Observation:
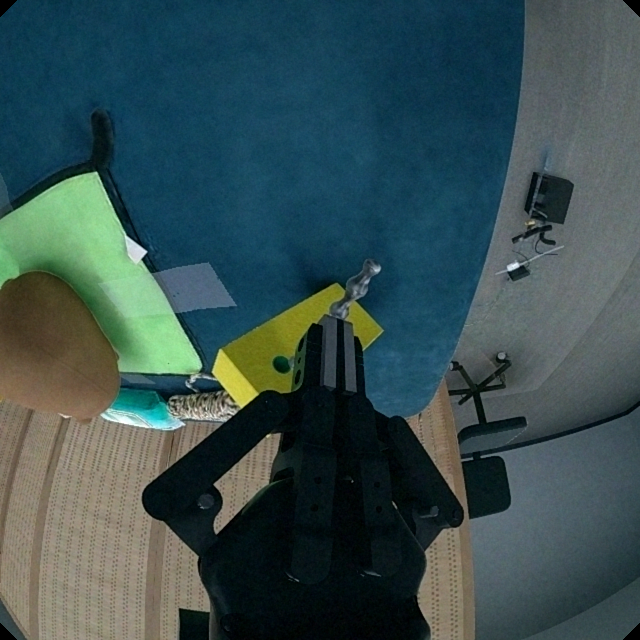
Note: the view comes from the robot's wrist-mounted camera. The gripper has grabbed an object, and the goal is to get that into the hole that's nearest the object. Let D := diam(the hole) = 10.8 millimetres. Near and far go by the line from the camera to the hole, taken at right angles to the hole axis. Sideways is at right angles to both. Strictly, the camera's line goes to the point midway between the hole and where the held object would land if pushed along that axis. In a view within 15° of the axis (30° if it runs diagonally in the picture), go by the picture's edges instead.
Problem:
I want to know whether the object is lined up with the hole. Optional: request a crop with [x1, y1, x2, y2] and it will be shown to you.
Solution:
[240, 320, 340, 420]
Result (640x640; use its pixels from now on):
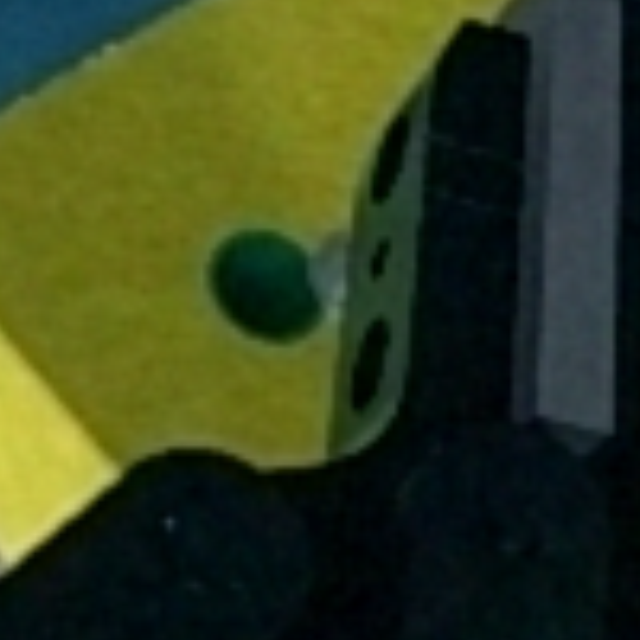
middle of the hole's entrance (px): (268, 285)
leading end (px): (355, 284)
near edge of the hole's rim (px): (238, 323)
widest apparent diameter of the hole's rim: 114 px
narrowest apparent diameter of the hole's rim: 93 px
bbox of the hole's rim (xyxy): [214, 235, 321, 337]
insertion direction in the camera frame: [-0.43, 0.57, 0.70]
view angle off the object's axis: 38°
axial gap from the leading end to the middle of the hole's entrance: 6.7 mm
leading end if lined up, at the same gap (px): (292, 252)
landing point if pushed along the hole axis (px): (329, 316)

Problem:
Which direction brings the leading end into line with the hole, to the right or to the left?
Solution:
left
